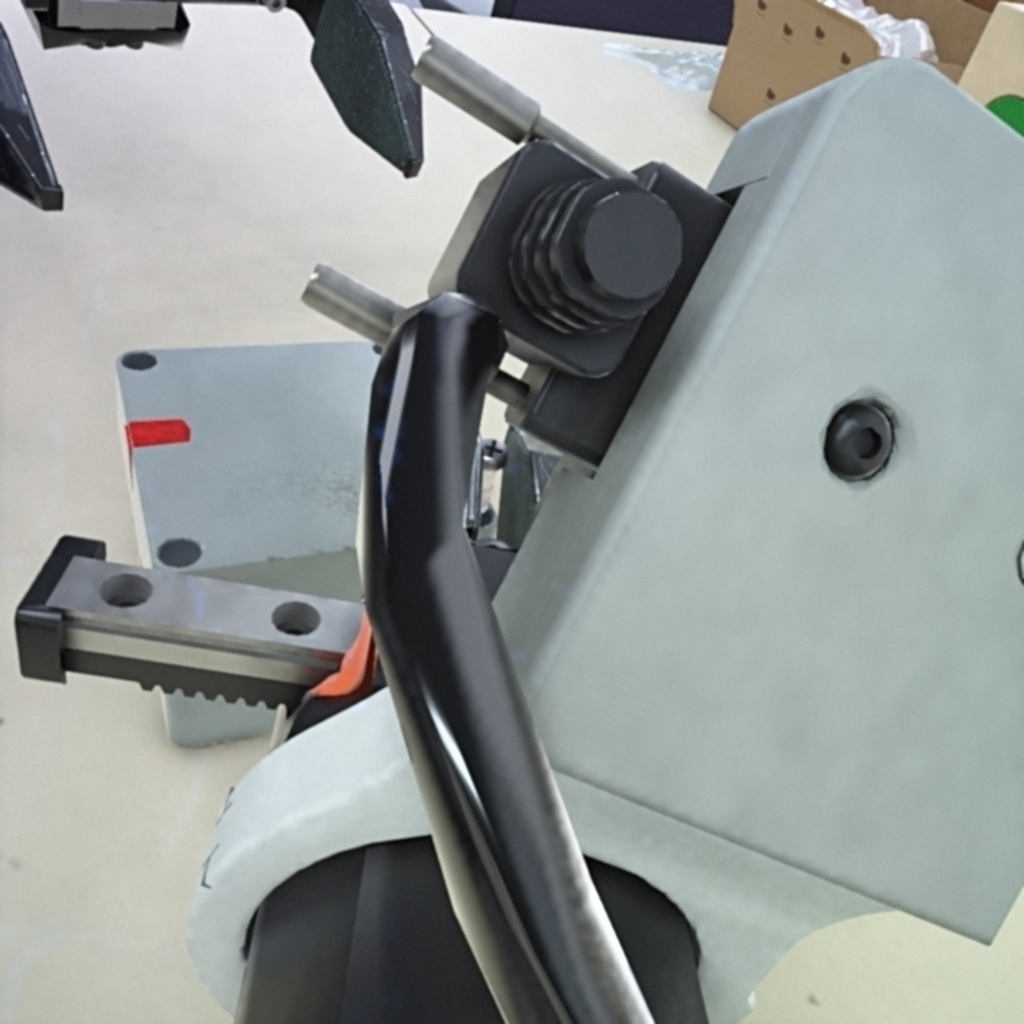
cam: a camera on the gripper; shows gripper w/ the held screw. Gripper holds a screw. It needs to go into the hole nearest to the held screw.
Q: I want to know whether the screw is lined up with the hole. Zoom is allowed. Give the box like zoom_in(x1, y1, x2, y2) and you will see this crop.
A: zoom_in(410, 390, 590, 570)
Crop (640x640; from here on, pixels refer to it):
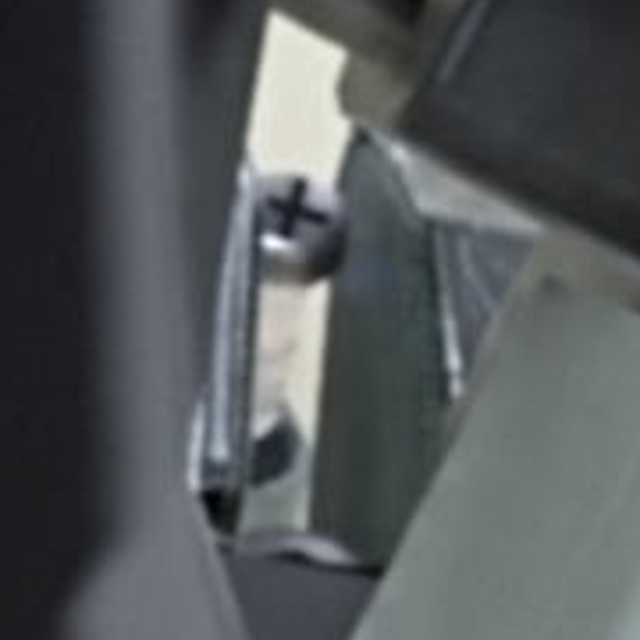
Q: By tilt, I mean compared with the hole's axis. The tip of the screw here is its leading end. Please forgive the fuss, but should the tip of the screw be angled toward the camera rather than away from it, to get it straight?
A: Yes
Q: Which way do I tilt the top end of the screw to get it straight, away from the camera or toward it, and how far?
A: Away from the camera, 20.2 degrees
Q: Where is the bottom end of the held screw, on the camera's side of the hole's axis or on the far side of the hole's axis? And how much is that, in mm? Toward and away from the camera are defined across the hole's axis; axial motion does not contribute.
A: 0.4 mm to the camera's side
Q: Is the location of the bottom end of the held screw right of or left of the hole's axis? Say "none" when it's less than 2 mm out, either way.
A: none
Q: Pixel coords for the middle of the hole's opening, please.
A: [233, 441]
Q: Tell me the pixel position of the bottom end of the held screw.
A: [243, 414]
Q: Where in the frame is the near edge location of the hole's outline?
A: [223, 483]
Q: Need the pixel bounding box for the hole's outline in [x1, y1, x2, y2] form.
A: [170, 398, 297, 485]
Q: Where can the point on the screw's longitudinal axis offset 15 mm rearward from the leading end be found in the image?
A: [273, 291]
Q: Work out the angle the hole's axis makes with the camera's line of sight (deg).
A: 49.3
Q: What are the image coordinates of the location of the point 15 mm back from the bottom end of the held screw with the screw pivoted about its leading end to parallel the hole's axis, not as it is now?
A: [286, 227]
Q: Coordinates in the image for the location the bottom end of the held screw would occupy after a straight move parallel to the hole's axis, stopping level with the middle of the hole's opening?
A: [235, 446]
